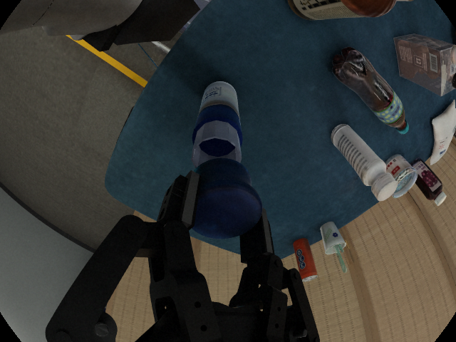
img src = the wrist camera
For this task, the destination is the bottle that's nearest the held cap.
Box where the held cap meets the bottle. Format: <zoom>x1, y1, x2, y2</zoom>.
<zoom>150, 120, 300, 270</zoom>
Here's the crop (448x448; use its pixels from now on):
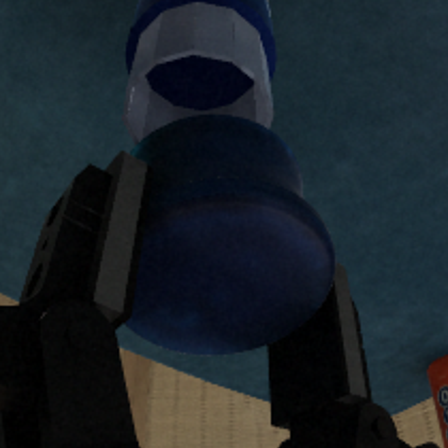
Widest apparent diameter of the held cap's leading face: 187 px
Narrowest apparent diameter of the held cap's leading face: 150 px
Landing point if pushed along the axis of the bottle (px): (210, 150)
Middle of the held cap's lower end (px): (209, 195)
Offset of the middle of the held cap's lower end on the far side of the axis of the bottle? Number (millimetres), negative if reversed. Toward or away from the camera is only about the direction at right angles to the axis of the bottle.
+11.3
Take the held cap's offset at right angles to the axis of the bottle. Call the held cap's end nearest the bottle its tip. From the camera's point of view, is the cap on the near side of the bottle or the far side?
The far side.
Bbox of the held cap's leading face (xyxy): [115, 112, 301, 263]
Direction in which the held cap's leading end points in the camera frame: [-0.12, -0.53, 0.84]
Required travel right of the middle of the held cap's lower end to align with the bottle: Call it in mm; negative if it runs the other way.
-3.7
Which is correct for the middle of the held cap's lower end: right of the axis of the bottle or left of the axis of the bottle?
Right
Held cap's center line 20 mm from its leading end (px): (217, 249)
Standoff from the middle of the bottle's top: 17.9 mm
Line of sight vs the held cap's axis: 37°
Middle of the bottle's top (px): (197, 116)
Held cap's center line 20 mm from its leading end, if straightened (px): (208, 257)
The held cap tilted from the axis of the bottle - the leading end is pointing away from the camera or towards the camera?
Away
